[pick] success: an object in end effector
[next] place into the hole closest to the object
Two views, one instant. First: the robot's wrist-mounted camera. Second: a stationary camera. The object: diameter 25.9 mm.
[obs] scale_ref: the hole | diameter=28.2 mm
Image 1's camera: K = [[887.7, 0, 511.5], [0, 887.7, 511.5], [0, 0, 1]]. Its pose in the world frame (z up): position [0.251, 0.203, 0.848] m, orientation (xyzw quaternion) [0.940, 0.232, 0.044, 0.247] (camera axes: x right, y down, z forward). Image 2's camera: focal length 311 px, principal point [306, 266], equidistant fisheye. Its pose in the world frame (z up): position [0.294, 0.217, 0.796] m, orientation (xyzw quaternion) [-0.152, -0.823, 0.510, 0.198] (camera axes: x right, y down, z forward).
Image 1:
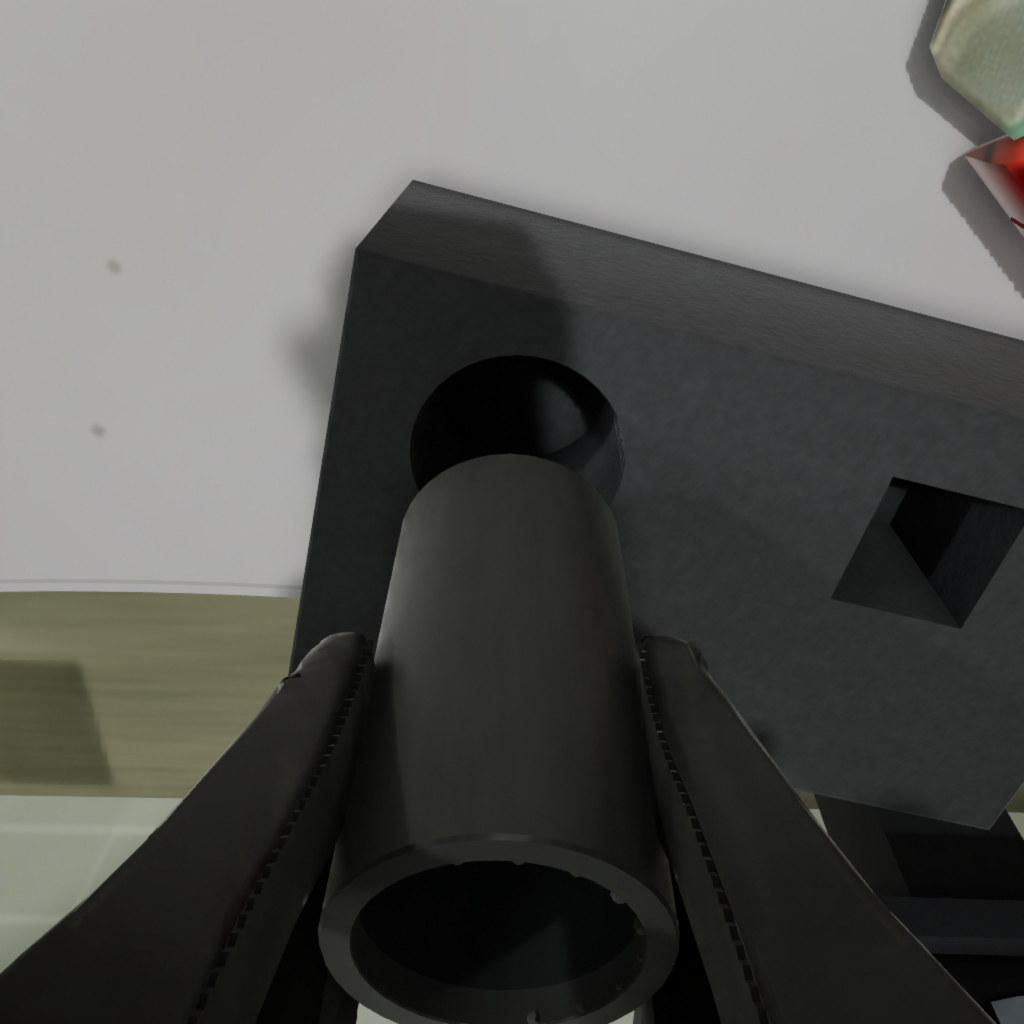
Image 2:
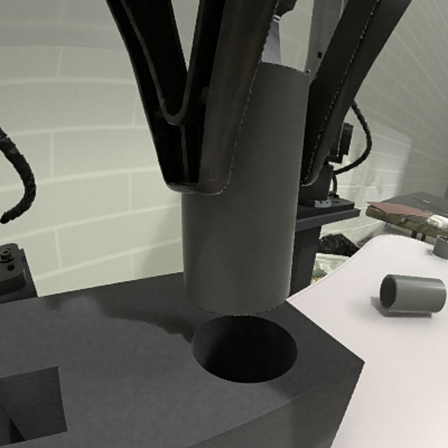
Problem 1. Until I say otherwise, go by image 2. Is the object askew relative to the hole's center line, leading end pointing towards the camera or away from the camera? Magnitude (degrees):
2° towards

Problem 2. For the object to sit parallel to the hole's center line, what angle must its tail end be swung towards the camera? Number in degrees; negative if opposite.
2

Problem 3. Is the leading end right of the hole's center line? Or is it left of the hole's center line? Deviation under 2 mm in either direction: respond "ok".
left

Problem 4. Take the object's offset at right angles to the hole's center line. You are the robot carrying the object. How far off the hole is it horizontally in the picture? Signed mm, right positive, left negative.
-3.0 mm

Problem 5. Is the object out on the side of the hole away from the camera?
Yes

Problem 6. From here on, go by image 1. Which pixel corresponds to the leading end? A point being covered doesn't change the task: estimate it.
[509, 547]

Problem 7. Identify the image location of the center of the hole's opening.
[517, 458]

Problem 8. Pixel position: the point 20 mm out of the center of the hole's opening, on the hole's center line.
[512, 536]

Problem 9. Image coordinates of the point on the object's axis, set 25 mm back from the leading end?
[505, 699]

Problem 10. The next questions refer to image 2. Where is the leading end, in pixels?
[237, 288]

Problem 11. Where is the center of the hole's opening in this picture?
[244, 344]

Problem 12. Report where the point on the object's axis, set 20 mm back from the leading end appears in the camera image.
[238, 209]

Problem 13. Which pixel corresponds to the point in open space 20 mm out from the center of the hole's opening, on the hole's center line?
[250, 277]

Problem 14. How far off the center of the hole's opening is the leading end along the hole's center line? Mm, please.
14.7 mm

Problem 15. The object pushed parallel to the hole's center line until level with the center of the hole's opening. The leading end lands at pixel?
[233, 335]

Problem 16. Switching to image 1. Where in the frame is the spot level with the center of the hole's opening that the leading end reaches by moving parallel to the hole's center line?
[513, 490]

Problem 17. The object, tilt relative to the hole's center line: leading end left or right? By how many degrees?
1° left
